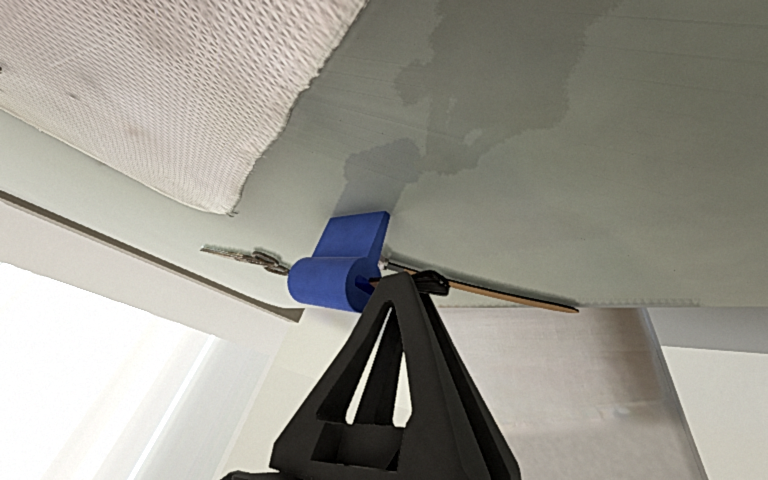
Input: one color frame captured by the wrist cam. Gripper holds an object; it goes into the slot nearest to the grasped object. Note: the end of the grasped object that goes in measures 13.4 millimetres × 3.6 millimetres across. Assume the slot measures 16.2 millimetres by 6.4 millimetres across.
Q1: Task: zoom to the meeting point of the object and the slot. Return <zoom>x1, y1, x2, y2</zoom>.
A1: <zoom>320, 240, 450, 370</zoom>
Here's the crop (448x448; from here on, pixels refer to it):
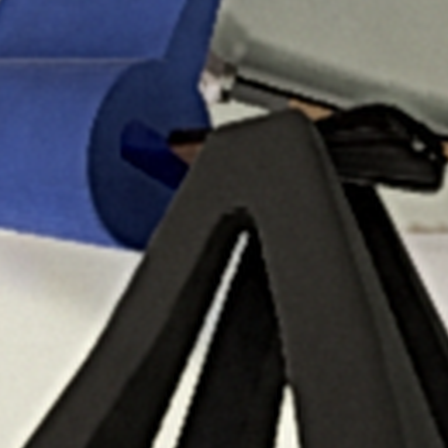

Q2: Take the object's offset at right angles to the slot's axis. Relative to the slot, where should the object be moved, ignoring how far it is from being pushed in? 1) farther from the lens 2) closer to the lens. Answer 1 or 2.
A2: 2

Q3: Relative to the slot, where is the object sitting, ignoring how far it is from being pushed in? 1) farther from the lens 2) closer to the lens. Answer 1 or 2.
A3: 1

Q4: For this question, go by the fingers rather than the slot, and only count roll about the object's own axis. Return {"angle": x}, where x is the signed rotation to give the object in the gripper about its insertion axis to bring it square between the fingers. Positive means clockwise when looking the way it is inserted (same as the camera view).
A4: {"angle": -6}

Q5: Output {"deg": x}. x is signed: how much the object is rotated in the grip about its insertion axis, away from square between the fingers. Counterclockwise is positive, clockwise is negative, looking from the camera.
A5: {"deg": -6}

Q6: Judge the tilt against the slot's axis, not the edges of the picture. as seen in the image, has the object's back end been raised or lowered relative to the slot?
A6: it's been raised.
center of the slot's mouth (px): [155, 155]
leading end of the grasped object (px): [187, 155]
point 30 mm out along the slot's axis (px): [328, 169]
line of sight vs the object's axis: 50°
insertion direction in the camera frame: [-0.78, 0.04, 0.62]
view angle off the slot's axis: 48°
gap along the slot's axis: 2 mm
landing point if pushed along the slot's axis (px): [177, 155]
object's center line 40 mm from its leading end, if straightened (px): [430, 175]
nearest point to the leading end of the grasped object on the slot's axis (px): [166, 156]
